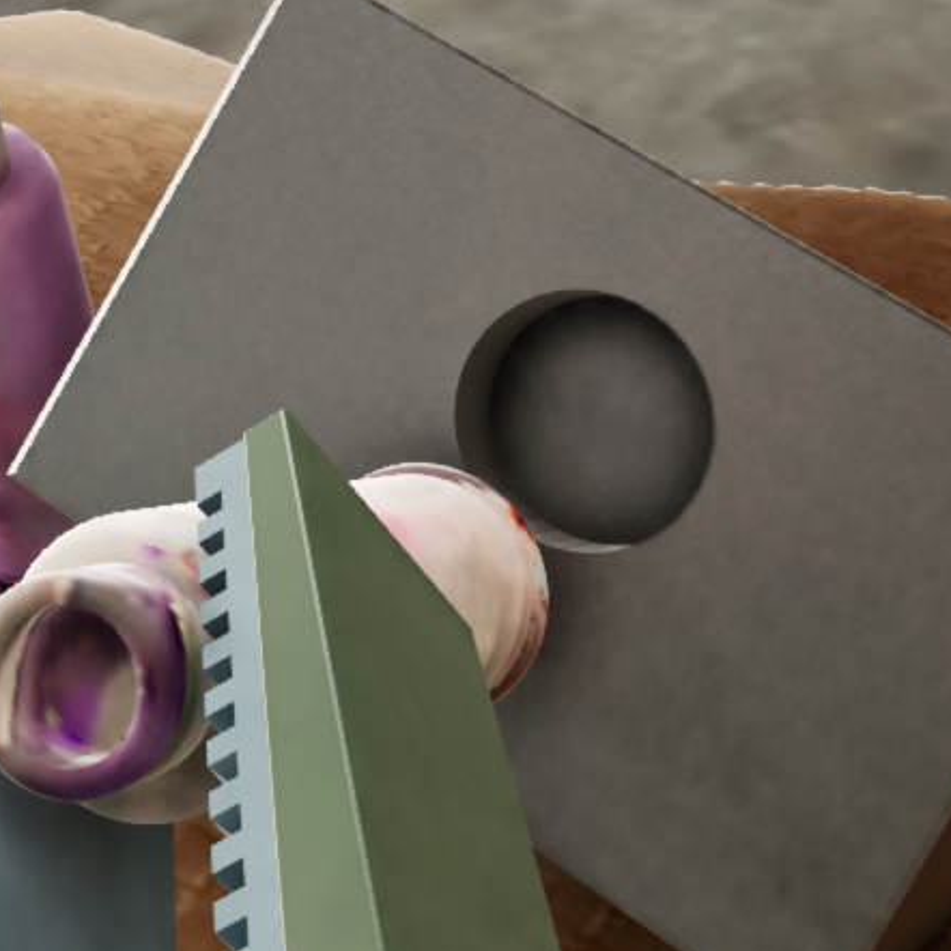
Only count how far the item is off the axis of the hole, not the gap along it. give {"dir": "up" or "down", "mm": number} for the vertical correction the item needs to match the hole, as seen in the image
{"dir": "up", "mm": 15.7}
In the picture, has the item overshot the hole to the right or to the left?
It has overshot to the left.
